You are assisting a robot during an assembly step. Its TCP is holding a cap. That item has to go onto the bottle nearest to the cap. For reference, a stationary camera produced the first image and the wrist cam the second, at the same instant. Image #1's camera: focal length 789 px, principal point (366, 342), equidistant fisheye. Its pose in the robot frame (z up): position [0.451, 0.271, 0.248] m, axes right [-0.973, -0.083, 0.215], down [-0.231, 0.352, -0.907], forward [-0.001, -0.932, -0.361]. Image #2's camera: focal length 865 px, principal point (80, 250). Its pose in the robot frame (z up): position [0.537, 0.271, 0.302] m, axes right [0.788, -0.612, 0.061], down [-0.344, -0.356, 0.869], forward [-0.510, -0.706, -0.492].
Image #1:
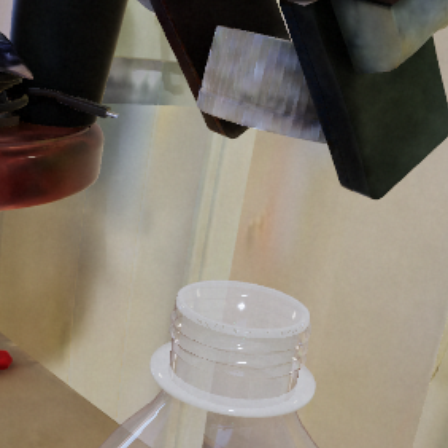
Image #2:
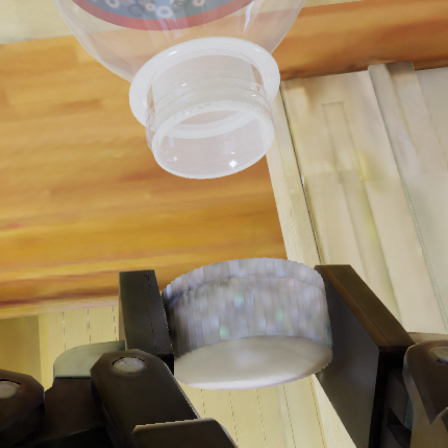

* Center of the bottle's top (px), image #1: (244, 303)
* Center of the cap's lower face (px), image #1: (280, 124)
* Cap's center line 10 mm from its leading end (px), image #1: (294, 69)
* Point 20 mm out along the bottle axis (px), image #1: (263, 198)
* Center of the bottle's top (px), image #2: (213, 144)
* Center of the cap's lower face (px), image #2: (240, 292)
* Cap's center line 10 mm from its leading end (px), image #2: (247, 342)
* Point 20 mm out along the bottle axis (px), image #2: (227, 228)
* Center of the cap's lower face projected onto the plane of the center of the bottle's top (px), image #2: (216, 148)
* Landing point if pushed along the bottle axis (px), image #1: (247, 301)
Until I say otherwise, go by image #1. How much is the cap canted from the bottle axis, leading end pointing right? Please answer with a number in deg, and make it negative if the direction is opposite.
-3
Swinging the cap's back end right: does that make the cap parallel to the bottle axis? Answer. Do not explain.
No
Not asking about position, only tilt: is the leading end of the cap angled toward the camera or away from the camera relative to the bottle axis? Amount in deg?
Toward, 1°
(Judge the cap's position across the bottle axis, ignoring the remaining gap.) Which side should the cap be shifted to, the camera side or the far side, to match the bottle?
The camera side, 1.5 mm.
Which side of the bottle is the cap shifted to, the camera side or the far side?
The far side, 1.5 mm.
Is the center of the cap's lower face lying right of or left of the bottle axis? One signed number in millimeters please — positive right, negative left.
+0.5
